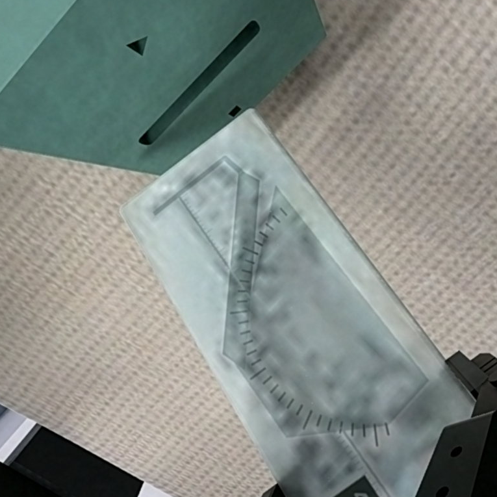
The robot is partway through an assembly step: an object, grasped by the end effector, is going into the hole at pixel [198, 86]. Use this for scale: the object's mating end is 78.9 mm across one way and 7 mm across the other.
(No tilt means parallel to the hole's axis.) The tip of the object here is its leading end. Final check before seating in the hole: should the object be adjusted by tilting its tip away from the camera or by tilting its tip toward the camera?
It should be adjusted by tilting its tip 4.3° toward the camera.
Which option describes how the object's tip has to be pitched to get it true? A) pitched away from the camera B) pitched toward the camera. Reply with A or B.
B
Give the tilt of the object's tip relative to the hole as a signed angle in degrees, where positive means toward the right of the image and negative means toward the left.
+4.4°
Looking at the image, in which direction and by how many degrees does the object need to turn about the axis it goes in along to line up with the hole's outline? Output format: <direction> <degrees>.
counterclockwise 8.3
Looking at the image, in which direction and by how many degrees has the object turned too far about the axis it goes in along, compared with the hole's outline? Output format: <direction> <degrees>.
clockwise 8.3
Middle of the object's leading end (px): [186, 158]
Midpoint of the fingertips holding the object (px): [378, 443]
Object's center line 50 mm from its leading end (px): [242, 245]
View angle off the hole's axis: 54.9 degrees
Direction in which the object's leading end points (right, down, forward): [-0.57, -0.78, 0.25]
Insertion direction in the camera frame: [-0.64, -0.75, 0.17]
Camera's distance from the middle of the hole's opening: 18.8 cm
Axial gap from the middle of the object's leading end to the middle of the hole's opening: 27.0 mm
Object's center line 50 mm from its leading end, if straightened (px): [252, 241]
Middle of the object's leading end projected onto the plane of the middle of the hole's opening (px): [153, 117]
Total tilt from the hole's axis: 6.1 degrees
